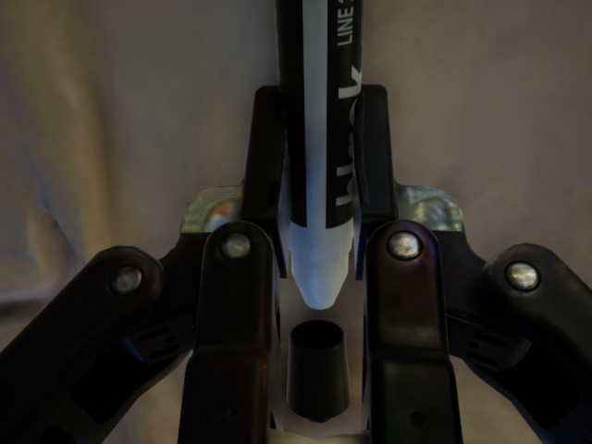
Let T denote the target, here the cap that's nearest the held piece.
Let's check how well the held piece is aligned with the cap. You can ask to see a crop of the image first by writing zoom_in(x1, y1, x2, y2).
zoom_in(90, 50, 450, 410)
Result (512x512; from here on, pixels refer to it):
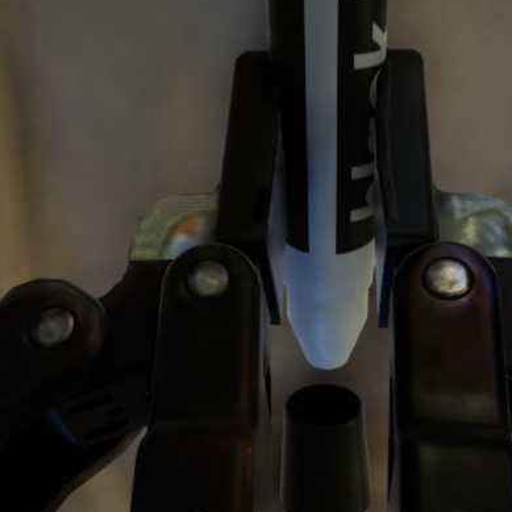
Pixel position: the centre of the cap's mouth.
x=323, y=405
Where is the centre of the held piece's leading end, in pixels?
x=327, y=354
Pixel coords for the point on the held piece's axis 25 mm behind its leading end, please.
x=327, y=244
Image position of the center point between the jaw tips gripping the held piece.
x=327, y=92
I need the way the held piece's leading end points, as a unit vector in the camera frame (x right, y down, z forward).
[0.02, 0.83, 0.56]
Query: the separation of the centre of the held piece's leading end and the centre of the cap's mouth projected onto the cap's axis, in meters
0.0156 m
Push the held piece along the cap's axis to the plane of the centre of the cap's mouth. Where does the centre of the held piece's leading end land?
x=328, y=423
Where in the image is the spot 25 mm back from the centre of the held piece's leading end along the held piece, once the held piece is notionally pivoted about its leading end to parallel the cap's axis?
x=324, y=231
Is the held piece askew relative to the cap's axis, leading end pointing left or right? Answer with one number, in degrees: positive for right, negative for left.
-1
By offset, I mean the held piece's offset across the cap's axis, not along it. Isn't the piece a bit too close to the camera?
Yes
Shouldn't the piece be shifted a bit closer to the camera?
No
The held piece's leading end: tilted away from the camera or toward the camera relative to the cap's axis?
away
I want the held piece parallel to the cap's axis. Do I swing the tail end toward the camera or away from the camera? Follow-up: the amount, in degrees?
away, 10°
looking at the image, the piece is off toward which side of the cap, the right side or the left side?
the right side
